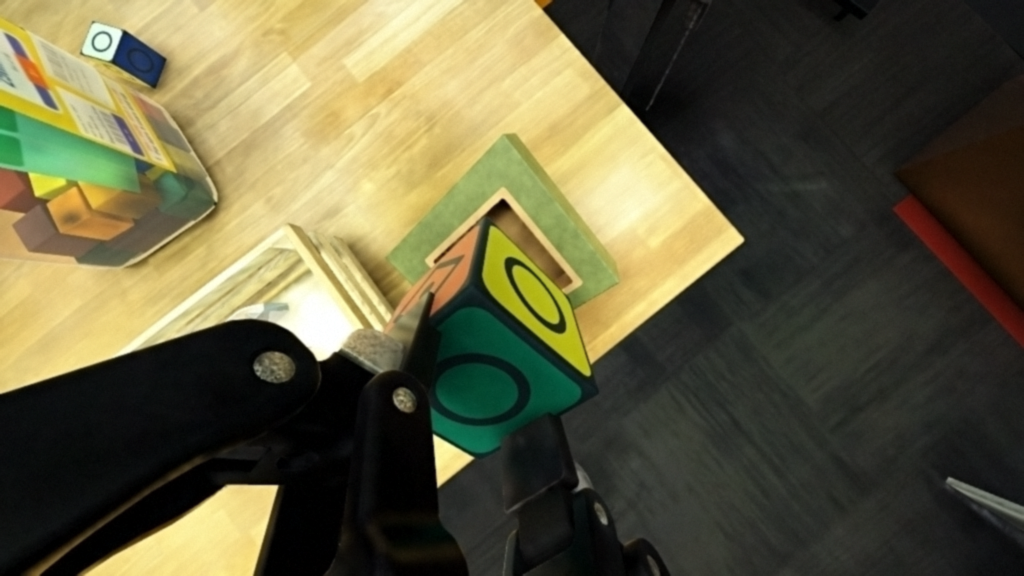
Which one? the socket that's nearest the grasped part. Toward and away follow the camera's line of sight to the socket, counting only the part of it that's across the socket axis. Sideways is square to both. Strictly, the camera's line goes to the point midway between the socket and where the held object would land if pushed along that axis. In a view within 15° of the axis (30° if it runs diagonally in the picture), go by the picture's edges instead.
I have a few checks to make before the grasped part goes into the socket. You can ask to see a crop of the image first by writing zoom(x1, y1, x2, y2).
zoom(270, 90, 640, 460)
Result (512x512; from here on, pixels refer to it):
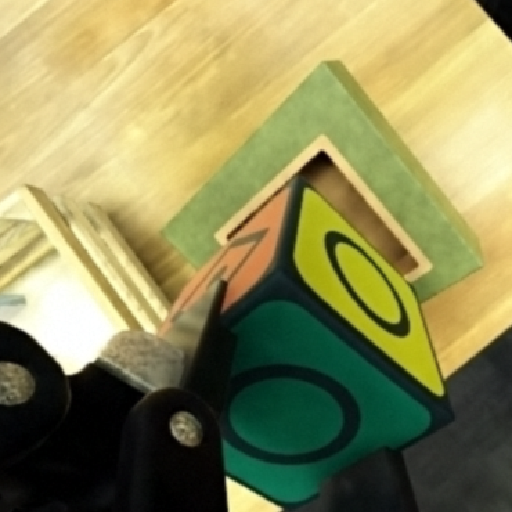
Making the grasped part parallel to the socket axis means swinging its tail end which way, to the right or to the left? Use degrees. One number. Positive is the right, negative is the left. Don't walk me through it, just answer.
-13
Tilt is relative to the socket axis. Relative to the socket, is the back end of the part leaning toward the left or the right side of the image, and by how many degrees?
Toward the right side, 13 degrees
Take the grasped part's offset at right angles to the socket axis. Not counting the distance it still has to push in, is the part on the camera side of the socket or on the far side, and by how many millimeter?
On the camera side, 2.9 mm.
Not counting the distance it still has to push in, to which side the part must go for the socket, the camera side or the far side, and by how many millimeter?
To the far side, 2.9 mm.
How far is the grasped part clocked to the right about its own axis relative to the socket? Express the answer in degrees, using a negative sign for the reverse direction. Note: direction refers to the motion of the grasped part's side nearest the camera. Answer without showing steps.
-1
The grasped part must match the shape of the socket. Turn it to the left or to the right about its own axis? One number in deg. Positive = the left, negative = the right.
-1
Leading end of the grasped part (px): (301, 285)
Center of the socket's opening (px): (318, 251)
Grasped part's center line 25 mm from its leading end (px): (296, 333)
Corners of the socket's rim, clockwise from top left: (224, 237), (322, 148), (420, 265), (316, 333)
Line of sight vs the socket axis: 28°
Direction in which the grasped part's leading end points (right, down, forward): [-0.01, -0.51, 0.86]
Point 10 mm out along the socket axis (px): (312, 262)
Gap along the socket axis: 31.9 mm
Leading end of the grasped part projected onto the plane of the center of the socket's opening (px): (324, 247)
